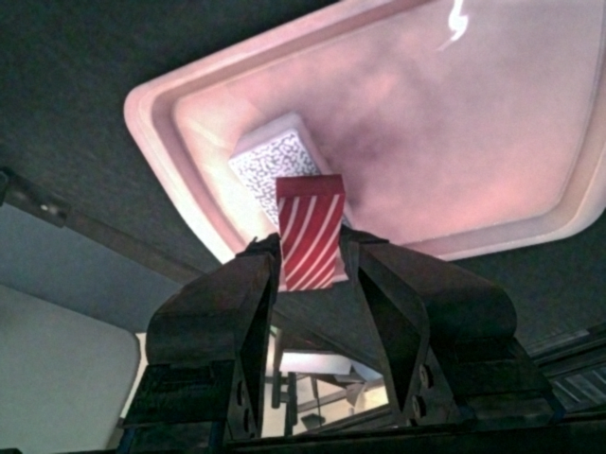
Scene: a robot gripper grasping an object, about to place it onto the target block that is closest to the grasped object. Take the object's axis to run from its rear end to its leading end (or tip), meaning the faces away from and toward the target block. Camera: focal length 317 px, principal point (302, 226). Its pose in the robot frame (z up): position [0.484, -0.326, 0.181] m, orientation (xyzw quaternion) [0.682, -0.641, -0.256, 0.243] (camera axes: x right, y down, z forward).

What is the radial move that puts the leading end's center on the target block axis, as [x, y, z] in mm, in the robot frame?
[4.2, 6.0, 0.0]
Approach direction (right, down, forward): [0.04, -0.66, 0.75]
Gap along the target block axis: 0.0151 m

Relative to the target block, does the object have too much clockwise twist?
Yes.
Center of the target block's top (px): (297, 205)

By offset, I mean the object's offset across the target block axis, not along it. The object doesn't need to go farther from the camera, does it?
No, it doesn't.

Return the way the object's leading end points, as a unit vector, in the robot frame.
[0.21, 0.11, -0.97]

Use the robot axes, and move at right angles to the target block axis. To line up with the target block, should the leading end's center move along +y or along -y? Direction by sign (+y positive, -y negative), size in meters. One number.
0.0060
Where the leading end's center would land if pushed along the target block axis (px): (308, 212)

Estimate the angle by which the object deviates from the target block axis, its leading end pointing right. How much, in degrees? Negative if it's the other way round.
-6

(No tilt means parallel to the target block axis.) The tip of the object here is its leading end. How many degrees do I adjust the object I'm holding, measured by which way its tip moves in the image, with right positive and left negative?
6°

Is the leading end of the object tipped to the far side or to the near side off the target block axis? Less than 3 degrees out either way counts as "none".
Near side

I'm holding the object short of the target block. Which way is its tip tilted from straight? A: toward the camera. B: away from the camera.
A
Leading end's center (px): (308, 232)

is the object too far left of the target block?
no

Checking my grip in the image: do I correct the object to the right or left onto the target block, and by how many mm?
Left, 6.0 mm
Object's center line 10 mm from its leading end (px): (309, 250)
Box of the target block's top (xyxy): [223, 127, 358, 260]
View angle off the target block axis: 37 degrees
